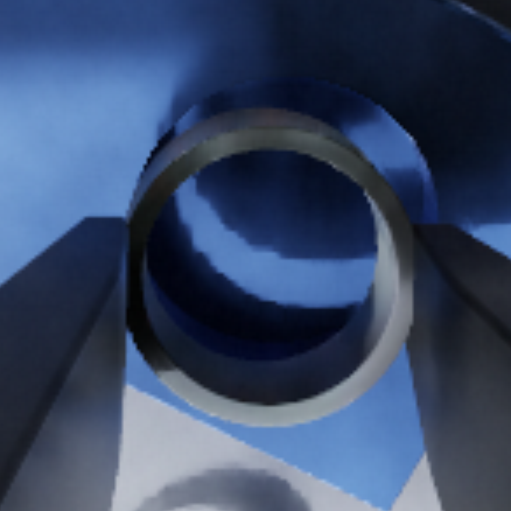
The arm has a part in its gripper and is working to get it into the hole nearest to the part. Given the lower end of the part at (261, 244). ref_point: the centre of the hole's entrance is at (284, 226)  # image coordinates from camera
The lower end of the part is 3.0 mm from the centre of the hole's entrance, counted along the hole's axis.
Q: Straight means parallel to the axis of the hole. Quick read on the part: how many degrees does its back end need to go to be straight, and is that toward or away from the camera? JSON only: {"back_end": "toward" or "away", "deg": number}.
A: {"back_end": "away", "deg": 8}
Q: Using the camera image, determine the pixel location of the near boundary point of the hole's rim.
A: (244, 82)
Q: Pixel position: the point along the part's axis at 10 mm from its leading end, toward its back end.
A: (269, 276)
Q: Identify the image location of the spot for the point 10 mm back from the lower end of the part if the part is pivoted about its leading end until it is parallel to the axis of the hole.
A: (272, 290)
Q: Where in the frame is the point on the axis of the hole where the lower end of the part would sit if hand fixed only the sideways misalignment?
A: (288, 238)
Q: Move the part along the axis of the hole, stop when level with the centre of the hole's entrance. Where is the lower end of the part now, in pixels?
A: (258, 232)
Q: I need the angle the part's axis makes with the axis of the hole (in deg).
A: 8
